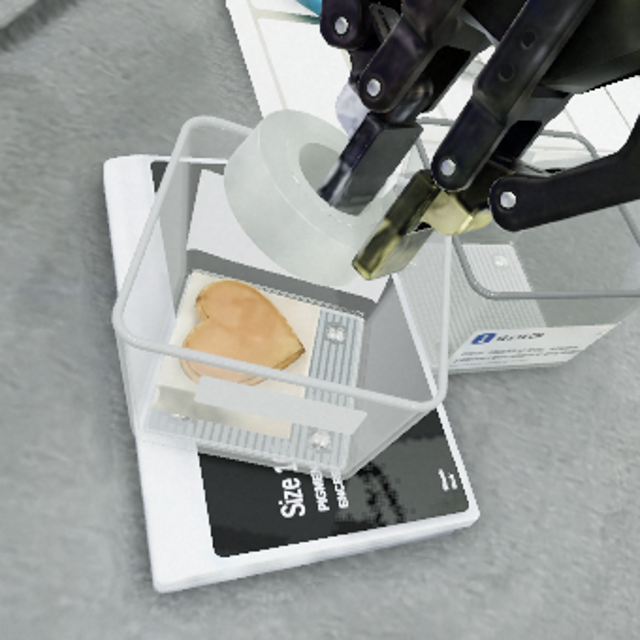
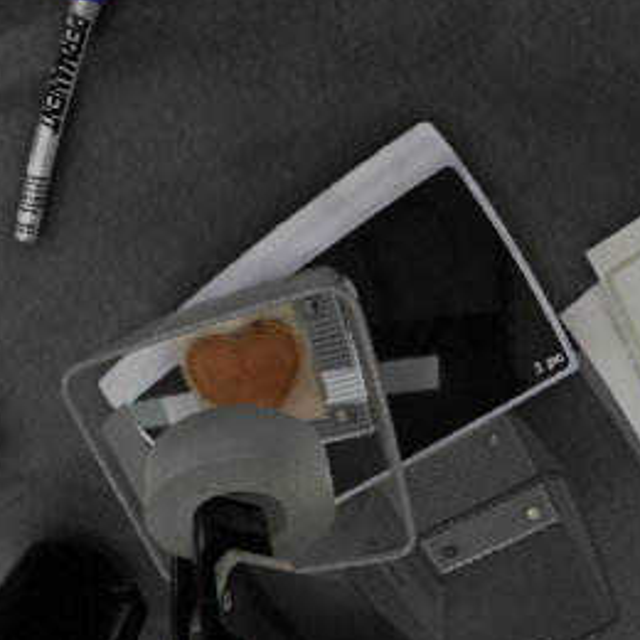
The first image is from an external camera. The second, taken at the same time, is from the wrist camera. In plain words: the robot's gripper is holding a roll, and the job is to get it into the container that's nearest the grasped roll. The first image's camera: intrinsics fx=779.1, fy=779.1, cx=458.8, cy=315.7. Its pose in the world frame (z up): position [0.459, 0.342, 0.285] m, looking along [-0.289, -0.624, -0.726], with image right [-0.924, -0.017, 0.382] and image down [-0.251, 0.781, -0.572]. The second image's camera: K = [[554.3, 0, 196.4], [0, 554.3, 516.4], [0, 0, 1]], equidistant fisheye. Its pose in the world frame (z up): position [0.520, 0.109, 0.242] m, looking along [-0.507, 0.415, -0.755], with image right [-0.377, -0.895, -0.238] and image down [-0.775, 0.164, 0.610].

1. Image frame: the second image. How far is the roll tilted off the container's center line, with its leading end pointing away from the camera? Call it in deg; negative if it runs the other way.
-14.0
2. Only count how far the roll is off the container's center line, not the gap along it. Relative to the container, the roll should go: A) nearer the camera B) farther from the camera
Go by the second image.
B
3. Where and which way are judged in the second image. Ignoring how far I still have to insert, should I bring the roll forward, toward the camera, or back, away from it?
I should bring it back.
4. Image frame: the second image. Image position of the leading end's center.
(237,468)
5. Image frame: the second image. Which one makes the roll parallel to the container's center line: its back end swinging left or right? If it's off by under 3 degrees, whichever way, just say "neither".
left
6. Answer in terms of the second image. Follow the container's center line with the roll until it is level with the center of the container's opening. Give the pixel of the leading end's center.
(243,448)
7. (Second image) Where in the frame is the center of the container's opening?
(243,466)
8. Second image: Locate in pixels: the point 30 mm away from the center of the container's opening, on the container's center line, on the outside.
(224,524)
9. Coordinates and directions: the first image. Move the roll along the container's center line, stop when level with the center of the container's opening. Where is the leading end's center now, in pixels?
(291,239)
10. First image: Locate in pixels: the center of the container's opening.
(309,251)
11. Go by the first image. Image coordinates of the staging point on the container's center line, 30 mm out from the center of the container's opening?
(334,187)
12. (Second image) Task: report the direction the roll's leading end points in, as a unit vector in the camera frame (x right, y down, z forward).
[-0.01, -0.83, 0.56]
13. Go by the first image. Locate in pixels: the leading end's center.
(299,215)
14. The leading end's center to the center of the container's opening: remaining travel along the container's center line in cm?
1.18 cm
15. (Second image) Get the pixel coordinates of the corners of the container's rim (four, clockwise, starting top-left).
(57,378), (346,286), (413,553), (172,587)
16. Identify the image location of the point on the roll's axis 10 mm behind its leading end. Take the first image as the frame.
(318,196)
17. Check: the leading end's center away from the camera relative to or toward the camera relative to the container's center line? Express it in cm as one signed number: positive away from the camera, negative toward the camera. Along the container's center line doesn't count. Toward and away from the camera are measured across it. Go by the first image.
+0.19
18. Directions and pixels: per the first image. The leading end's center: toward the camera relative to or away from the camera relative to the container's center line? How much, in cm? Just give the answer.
away, 0.19 cm
